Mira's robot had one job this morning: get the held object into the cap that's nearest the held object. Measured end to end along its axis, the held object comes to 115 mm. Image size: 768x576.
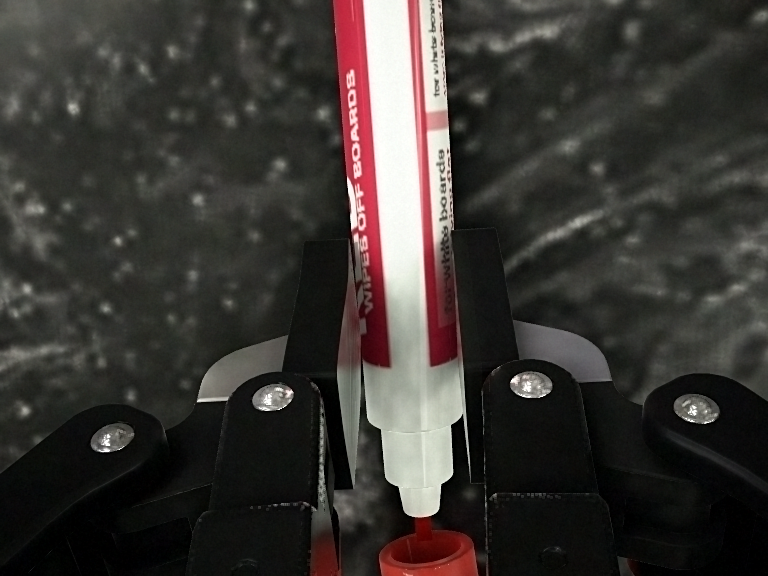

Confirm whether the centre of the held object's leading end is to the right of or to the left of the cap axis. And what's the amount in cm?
0.00 cm

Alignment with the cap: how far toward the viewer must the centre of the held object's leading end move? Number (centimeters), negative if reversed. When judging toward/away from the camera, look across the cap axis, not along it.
0.16

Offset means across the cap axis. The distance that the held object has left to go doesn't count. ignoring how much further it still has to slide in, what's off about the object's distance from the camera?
it's too far

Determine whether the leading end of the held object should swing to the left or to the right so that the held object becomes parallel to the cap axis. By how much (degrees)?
Right, 5 degrees

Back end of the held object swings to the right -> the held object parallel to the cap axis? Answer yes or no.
No

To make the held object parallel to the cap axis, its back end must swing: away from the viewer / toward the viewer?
Away

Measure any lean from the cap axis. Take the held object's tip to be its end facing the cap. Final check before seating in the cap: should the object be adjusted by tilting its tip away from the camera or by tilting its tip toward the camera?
It should be adjusted by tilting its tip 7° toward the camera.
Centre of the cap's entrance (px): (425, 548)
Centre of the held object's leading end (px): (423, 537)
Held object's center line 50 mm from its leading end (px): (405, 266)
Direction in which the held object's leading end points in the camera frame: [0.07, 0.97, 0.22]
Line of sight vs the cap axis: 68 degrees
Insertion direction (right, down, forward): [0.16, 0.98, 0.10]
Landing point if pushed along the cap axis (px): (424, 544)
